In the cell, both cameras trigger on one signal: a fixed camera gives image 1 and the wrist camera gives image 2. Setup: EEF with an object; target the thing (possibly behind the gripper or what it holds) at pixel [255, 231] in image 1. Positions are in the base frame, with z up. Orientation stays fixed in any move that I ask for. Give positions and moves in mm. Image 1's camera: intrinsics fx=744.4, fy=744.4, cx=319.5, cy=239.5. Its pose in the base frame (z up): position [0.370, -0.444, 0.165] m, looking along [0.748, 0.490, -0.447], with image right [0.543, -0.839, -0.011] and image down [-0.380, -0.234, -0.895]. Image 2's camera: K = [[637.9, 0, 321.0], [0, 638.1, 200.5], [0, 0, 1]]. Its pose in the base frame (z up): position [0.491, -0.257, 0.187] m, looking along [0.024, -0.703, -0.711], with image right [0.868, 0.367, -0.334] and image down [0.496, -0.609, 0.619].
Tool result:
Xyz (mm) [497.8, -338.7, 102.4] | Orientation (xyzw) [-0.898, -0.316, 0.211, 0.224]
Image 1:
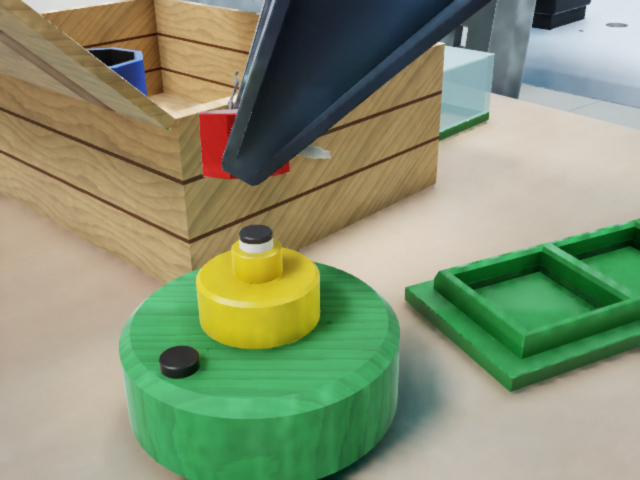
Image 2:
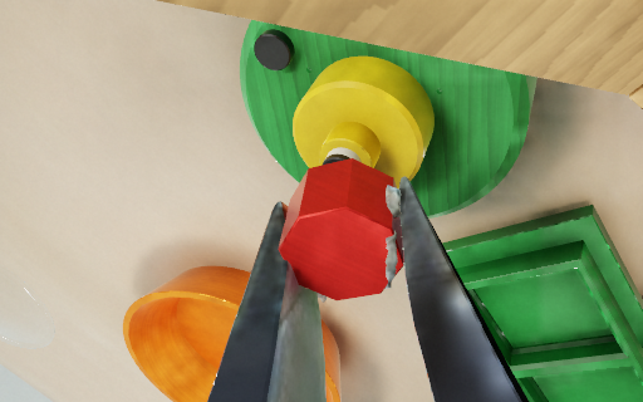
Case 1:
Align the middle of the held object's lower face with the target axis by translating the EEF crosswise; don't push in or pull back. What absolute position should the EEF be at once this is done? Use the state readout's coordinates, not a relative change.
[493.8, -344.0, 102.4]
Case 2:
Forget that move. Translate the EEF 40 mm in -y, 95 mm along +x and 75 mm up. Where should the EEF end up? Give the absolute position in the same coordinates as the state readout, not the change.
[592.8, -378.7, 177.4]
